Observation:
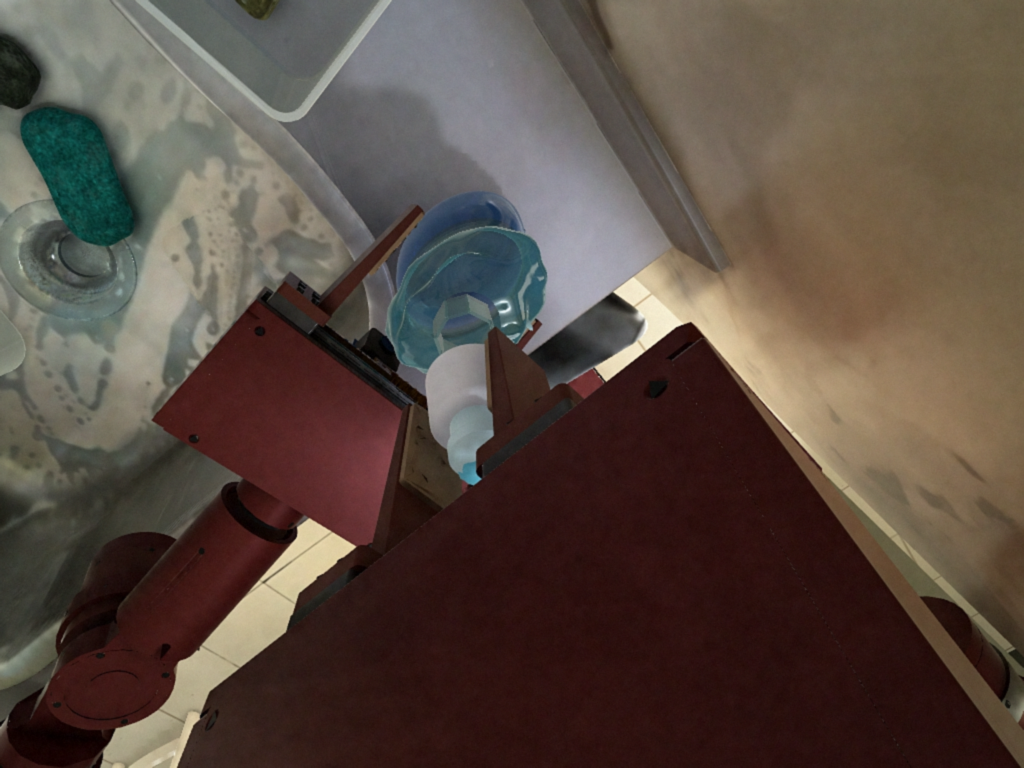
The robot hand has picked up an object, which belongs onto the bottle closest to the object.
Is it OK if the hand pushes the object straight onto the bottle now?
Not yet. Tilt the object's rear end 12 degrees towards the camera, pivoting on its leading end. Then guide it straight on.
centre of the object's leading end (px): (471, 381)
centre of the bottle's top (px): (466, 340)
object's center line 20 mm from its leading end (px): (478, 420)
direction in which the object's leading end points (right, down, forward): [-0.17, -0.62, 0.77]
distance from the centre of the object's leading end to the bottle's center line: 1 mm
